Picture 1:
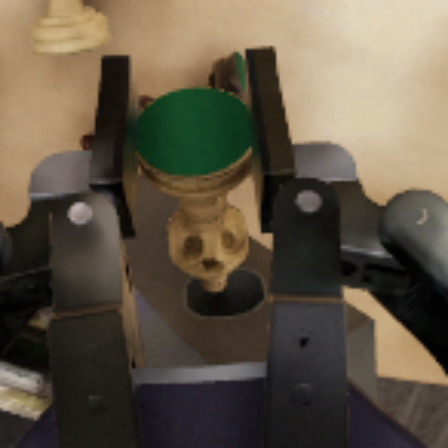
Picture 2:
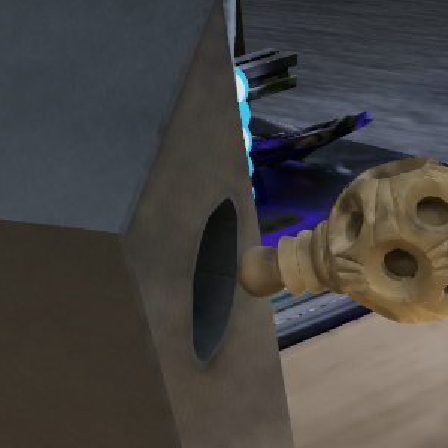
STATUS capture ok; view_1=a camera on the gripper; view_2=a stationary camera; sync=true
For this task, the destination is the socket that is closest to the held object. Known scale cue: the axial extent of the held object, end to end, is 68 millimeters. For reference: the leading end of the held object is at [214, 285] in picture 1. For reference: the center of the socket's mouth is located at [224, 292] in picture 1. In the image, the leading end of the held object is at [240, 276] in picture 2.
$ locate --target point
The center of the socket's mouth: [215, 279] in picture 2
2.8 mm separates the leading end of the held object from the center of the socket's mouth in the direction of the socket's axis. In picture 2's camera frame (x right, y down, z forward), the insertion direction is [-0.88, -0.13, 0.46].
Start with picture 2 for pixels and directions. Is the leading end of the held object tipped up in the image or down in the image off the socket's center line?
down

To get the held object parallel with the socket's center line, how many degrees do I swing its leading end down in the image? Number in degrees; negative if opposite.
-19

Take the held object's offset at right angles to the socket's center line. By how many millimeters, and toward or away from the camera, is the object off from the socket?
2 mm away from the camera.

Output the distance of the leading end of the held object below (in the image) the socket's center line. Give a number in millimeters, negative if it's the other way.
-1

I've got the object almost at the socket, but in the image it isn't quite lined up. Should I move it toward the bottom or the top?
bottom

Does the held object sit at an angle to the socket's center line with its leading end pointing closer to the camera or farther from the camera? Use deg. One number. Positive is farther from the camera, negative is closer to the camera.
+10

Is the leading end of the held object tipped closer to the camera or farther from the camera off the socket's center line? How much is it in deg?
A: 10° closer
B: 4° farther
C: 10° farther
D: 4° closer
C
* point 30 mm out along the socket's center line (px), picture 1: [211, 208]
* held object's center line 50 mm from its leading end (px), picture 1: [198, 180]
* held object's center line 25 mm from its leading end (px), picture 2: [411, 240]
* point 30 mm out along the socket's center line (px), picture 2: [434, 308]
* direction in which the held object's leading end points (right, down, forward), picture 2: [-0.78, 0.20, 0.59]
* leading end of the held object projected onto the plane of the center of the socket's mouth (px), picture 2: [221, 274]
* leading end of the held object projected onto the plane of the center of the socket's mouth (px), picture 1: [215, 292]

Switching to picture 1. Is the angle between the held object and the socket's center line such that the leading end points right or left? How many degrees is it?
0°
